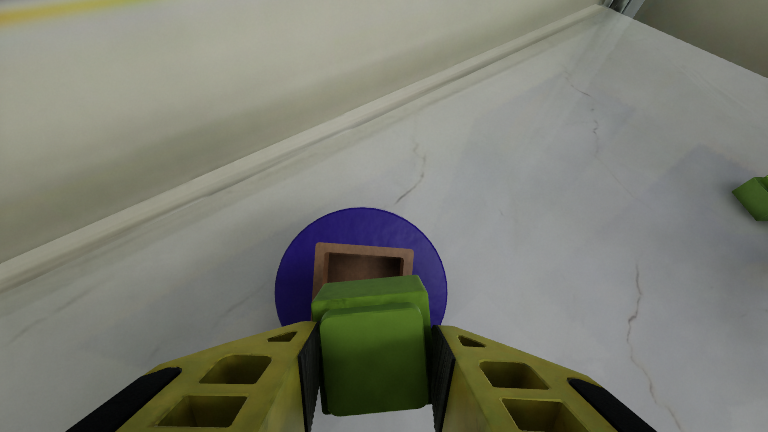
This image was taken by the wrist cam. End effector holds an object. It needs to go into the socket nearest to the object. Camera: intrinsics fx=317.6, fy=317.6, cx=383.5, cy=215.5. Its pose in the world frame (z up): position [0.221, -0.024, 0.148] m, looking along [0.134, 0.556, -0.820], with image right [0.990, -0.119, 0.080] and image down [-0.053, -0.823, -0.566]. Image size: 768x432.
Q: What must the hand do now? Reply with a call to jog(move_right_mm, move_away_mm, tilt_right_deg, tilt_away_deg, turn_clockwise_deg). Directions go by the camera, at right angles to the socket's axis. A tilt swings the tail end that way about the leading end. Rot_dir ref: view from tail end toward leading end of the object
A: jog(-6.0, -1.5, 1, 0, 10)
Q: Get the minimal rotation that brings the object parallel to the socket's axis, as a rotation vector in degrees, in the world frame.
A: [0, 0, 0]
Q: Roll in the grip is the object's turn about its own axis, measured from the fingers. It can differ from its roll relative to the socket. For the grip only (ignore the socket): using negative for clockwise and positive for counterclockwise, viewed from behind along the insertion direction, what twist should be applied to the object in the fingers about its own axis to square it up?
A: -8.2°
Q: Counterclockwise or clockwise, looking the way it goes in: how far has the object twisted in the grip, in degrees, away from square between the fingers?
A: counterclockwise, 8.2 degrees
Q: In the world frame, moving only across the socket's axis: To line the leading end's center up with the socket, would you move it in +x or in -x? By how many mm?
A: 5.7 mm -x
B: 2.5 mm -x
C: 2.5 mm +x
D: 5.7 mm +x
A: A
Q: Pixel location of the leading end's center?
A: [375, 325]
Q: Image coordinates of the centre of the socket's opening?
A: [361, 294]
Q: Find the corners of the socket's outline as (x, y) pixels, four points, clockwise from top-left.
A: [324, 251], [404, 257], [397, 335], [319, 330]
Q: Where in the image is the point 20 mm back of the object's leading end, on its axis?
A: [374, 355]
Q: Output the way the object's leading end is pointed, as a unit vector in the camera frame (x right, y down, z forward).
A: [-0.02, -0.05, 1.00]
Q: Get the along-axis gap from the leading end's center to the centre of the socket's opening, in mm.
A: 28.7 mm
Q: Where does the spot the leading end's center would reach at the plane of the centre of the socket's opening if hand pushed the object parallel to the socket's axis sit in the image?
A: [375, 298]
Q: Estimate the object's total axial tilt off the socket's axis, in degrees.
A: 0.6°
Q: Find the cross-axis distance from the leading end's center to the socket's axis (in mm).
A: 6.2 mm
